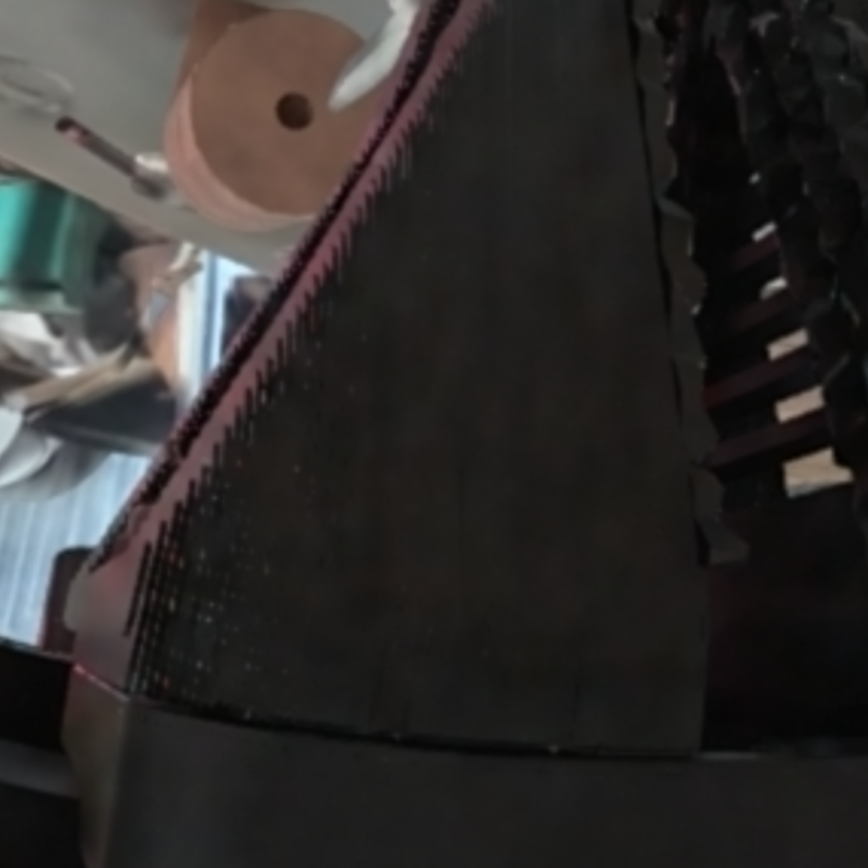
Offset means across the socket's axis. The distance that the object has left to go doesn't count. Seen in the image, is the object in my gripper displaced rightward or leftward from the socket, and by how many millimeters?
Rightward, 3.8 mm
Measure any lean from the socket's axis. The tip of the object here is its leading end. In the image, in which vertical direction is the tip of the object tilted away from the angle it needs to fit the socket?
Down
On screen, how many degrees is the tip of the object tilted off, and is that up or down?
5°, down
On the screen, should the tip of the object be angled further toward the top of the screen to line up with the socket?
Yes
